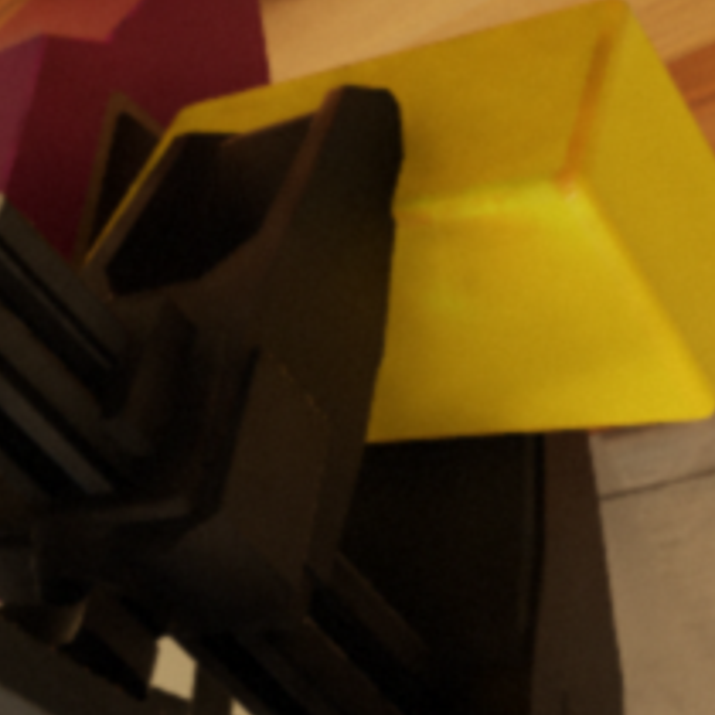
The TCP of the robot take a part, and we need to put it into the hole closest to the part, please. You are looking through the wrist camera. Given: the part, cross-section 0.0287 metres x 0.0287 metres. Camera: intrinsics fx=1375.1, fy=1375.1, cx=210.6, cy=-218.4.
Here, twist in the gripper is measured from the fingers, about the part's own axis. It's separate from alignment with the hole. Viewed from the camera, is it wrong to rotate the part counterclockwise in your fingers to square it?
No
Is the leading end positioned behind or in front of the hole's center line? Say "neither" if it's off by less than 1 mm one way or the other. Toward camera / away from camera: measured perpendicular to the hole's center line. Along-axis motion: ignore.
neither
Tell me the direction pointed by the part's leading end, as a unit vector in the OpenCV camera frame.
[-0.76, 0.33, 0.56]
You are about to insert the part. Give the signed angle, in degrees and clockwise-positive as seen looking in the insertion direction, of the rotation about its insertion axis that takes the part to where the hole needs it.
-18°
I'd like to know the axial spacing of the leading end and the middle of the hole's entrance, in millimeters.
2.3 mm
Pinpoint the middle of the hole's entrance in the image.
(176, 279)
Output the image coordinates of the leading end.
(191, 273)
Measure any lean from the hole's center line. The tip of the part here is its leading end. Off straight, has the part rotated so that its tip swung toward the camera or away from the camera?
Away from the camera
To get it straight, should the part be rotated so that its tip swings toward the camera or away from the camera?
Toward the camera
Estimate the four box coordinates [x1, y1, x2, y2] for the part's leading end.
[70, 103, 292, 461]
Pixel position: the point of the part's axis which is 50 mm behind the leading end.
(572, 208)
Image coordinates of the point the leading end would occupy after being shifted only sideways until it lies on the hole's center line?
(191, 275)
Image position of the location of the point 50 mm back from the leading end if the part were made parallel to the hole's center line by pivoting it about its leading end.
(572, 170)
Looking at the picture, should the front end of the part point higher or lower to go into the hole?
lower
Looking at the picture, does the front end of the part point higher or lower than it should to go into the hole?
higher
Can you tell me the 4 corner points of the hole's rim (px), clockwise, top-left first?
(119, 105), (265, 227), (237, 461), (66, 343)
